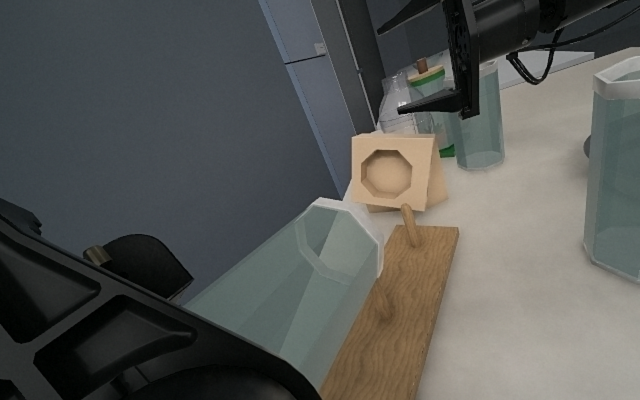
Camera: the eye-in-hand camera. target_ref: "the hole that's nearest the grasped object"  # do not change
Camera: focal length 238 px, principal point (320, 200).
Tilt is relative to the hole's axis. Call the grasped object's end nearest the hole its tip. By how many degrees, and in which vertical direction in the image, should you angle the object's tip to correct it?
6° down
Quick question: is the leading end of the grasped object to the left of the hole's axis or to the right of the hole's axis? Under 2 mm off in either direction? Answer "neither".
right
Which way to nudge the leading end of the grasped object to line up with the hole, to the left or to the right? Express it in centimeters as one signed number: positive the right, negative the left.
-0.63
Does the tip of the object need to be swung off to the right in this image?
No.
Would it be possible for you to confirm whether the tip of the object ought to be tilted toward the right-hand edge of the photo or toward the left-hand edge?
It ought to be tilted toward the left-hand edge.
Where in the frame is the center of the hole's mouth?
(385, 174)
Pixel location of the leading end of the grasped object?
(339, 240)
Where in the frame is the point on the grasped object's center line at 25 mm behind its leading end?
(325, 257)
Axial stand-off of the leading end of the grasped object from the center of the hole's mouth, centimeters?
Unclear from this far: probably 17.30 to 21.30 cm. A closer look would settle it.
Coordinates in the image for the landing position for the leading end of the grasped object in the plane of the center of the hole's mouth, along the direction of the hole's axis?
(388, 178)
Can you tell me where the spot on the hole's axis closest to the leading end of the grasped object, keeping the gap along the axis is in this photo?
(333, 233)
